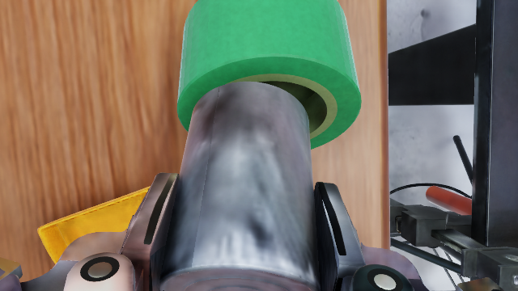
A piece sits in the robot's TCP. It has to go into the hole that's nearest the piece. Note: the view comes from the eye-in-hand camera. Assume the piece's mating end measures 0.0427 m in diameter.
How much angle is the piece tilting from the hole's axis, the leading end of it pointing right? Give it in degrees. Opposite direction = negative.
3

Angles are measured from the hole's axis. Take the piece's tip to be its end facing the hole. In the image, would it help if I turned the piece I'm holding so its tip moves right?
No

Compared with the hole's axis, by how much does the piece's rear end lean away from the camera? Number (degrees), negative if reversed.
-11

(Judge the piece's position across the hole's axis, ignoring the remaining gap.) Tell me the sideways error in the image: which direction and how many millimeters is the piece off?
Left, 7 mm

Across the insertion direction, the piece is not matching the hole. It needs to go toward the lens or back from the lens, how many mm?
Back from the lens, 12 mm.

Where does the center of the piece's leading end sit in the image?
(250, 126)

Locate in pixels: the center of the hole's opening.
(269, 116)

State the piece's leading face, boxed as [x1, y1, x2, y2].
[191, 81, 308, 161]

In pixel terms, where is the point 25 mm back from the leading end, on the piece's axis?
(246, 182)

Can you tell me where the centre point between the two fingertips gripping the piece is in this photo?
(244, 206)

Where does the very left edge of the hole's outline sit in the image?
(211, 119)

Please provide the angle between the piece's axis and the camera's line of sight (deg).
48

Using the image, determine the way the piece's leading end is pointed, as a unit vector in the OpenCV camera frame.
[0.04, -0.77, 0.64]

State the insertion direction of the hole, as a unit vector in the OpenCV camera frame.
[-0.03, -0.88, 0.48]

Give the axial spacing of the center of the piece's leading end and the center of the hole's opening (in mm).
11

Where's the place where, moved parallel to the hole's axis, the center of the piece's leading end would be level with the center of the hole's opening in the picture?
(249, 100)

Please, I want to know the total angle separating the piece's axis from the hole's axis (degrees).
12
